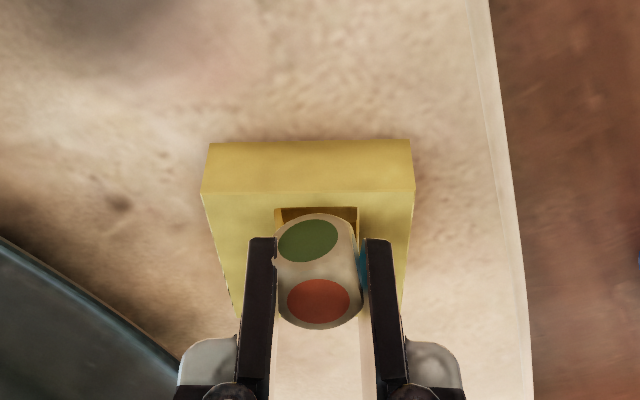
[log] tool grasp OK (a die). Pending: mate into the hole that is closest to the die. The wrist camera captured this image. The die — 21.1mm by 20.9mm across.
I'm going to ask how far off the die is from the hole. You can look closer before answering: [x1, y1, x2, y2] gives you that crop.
[230, 180, 410, 360]
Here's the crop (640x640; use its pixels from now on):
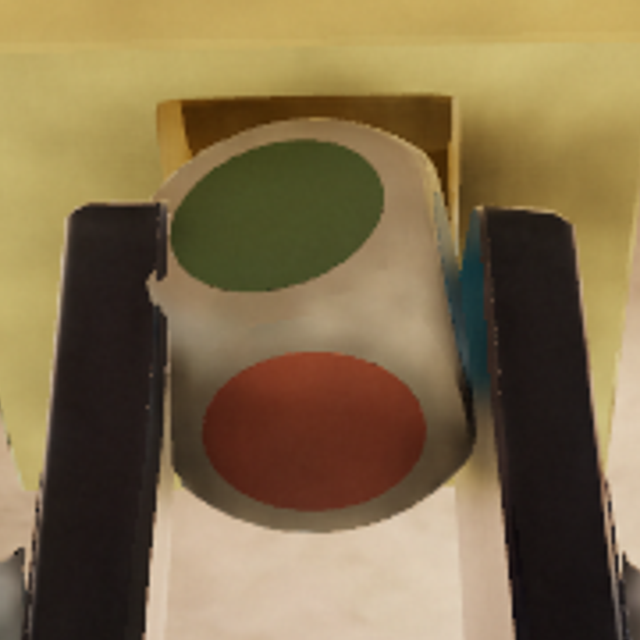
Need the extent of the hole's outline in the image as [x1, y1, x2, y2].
[150, 93, 460, 280]
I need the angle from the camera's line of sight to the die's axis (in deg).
41 deg
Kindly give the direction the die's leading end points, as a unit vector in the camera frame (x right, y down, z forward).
[-0.01, -0.59, 0.81]
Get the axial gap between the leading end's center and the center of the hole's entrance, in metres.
0.003 m
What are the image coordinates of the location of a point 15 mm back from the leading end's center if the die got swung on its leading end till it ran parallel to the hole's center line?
(306, 396)
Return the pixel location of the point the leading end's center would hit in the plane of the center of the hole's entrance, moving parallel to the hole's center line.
(310, 191)
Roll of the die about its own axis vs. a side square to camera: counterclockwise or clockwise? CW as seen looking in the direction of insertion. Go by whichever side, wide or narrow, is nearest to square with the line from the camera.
counterclockwise
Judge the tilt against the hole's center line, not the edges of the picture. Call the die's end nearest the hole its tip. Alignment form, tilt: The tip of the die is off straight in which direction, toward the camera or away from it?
The tip is off straight by 12° away from the camera.
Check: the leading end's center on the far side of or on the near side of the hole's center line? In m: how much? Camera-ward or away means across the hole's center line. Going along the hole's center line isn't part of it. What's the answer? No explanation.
0.000 m
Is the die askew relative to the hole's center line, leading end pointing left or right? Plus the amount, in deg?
left, 1 deg
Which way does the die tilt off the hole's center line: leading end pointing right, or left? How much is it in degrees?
left, 1 deg
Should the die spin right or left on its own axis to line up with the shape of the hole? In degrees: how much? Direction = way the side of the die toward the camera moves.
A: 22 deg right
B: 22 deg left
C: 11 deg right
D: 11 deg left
C
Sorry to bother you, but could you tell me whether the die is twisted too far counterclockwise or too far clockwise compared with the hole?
Counterclockwise
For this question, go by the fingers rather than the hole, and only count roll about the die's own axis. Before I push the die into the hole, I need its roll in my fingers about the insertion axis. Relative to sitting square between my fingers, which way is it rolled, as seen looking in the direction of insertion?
Counterclockwise
